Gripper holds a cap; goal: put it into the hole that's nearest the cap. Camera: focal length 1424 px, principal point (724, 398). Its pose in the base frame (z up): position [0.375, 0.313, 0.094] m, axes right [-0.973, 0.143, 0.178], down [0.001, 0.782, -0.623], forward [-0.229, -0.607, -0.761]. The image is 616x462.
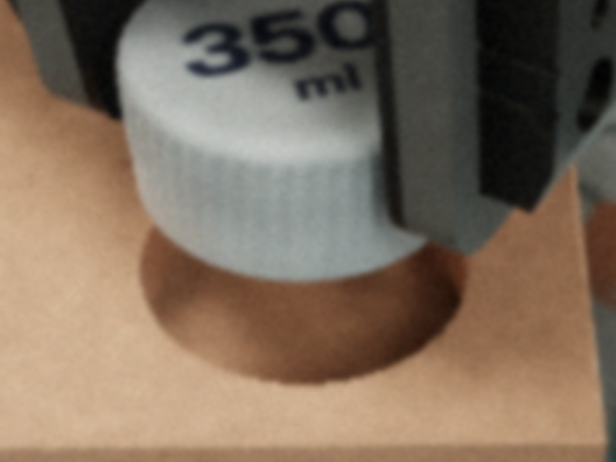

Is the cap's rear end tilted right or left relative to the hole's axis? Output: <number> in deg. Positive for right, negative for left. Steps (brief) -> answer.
Lower end at (304, 171)
10 mm back along its center line: (298, 86)
If it were straight, that would be at (299, 88)
The difference has a component of 1.3 px left
At about 11.63 px/mm, that's 1.3 / 11.63 = 0.1 mm
Its rear end leans asin(0.1 / 10) = 1° that way, so its lower end points right
=> -1
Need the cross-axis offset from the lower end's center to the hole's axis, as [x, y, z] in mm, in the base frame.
[0.2, -0.5, 0.0]
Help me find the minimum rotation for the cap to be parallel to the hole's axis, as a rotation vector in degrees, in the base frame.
[-1, -1, 0]
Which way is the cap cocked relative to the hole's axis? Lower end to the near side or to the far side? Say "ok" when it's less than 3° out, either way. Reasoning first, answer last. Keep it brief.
If it were straight, the cap would be seen about 47° from end-on
It's seen about 49° from end-on
Its rear end leans 49 - 47 = 2° to the far side, so its lower end points to the near side
=> ok
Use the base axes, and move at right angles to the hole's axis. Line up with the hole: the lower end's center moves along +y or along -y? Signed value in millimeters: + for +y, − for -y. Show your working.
Move right ≈ -0.2 mm, along [-1.00, -0.08, 0.00]
Move to the far side ≈ 0.5 mm, along [0.08, -1.00, 0.00]
y: -0.2 × -0.08 + 0.5 × -1.0 = -0.5 mm
=> -0.5
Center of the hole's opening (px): (308, 262)
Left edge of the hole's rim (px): (139, 267)
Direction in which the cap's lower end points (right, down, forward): [-0.16, 0.64, 0.75]
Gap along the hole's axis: 12.9 mm
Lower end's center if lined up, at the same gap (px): (302, 167)
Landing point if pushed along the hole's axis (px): (310, 265)
